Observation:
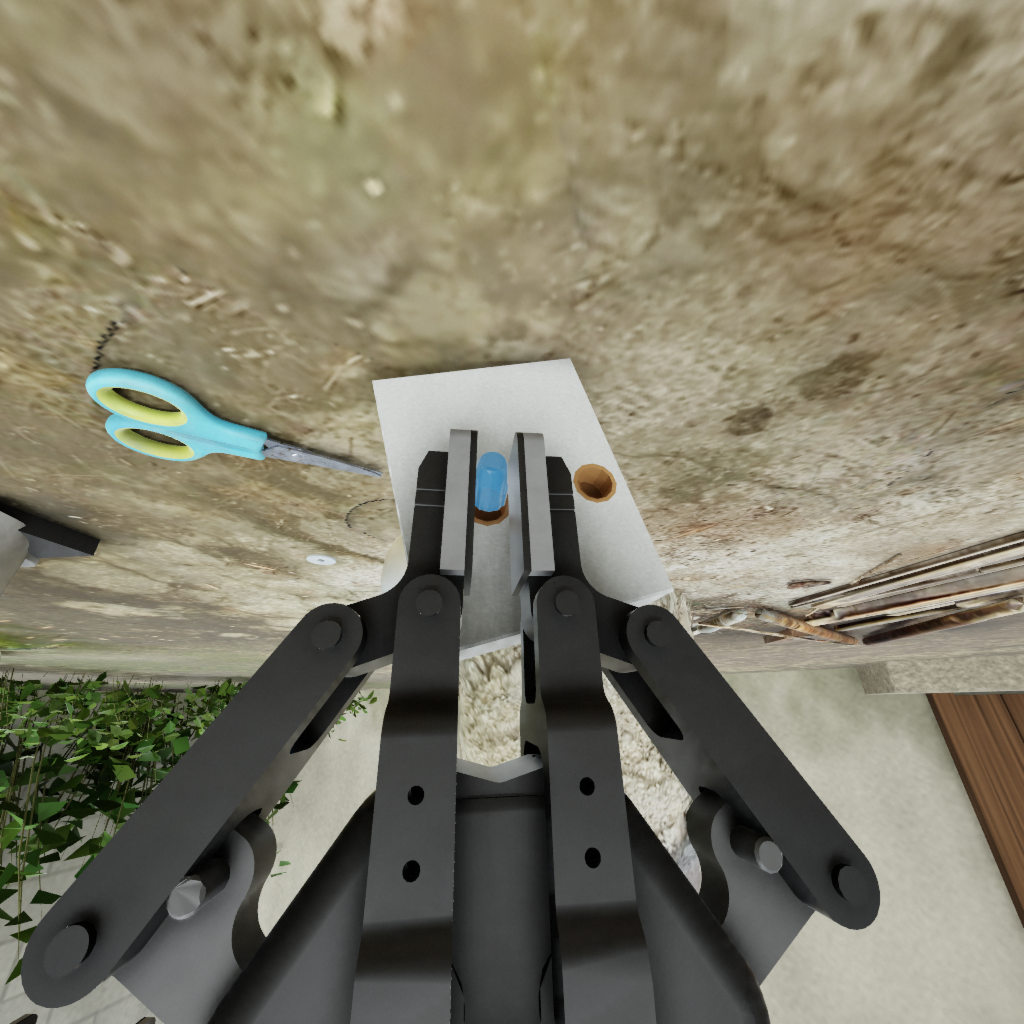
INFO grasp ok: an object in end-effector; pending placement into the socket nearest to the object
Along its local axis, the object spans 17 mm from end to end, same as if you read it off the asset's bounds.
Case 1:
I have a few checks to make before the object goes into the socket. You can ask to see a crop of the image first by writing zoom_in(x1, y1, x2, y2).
zoom_in(430, 440, 530, 540)
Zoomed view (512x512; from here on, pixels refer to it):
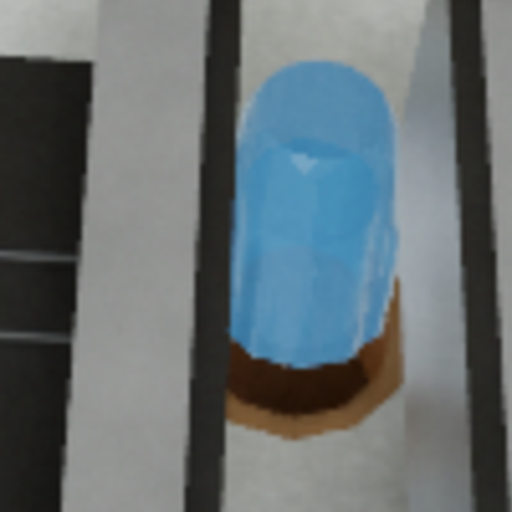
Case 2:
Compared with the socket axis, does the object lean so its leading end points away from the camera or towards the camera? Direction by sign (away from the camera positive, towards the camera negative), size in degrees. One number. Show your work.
If it were straight, the object would be seen about 28° from end-on
It's seen about 37° from end-on
Its rear end leans 37 - 28 = 9° away from the camera, so its leading end points towards the camera
Answer: -9
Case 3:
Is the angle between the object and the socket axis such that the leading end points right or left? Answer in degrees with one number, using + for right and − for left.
2
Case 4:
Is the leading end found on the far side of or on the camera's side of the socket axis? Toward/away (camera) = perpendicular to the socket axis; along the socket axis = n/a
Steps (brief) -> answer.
Leading end at x=299, y=296, socket at x=293, y=326
Gap along the axis ≈ 2.9 mm
Pushed straight in, it lands at x=295, y=317
Its miss has a component of 8.8 px away from the camera
Scale that way ≈ 14.29 px/mm
Offset = 8.8 / 14.29 = 0.6 mm
Answer: far side
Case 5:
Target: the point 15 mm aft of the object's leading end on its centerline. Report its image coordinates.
x=319, y=133
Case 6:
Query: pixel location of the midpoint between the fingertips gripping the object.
x=327, y=168
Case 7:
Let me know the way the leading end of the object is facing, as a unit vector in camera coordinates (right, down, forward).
[-0.12, 0.57, 0.81]
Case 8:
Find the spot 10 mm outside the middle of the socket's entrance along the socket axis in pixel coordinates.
x=307, y=249
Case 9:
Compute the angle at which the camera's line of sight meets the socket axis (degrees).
27°
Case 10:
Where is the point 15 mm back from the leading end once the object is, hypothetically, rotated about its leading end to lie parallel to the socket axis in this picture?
x=322, y=169
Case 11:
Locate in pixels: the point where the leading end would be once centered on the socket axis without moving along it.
x=297, y=305
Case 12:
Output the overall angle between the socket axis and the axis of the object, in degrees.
9°
